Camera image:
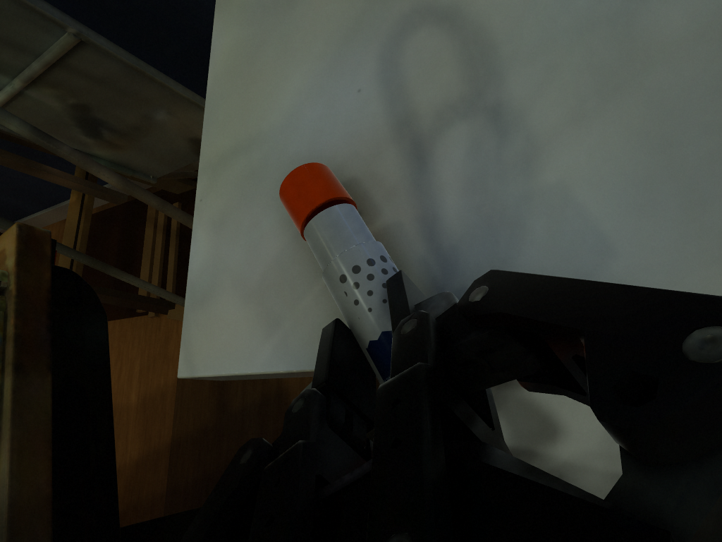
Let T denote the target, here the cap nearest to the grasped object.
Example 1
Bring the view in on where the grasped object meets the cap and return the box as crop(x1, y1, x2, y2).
crop(180, 70, 450, 340)
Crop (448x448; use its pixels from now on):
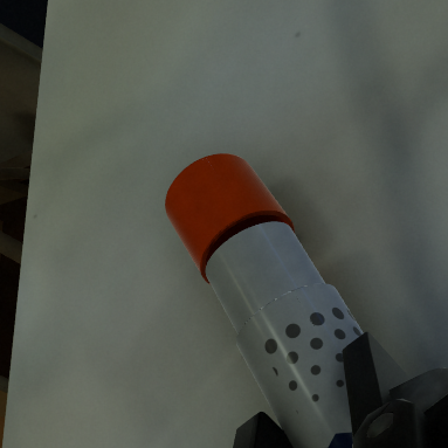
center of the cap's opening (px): (248, 251)
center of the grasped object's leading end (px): (249, 254)
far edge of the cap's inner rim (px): (264, 274)
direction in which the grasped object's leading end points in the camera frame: [-0.47, -0.81, 0.34]
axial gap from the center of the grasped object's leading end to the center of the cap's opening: 8 mm
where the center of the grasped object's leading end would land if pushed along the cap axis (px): (235, 232)
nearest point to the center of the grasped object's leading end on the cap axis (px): (262, 272)
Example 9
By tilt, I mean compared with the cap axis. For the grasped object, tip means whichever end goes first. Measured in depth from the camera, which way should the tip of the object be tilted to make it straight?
Away from the camera
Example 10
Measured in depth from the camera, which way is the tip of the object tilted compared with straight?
Toward the camera
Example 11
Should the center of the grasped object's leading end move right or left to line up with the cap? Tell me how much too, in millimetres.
0 mm
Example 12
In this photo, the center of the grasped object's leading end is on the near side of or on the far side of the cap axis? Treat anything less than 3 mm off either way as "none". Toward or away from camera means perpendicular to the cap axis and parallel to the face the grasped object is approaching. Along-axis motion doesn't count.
near side
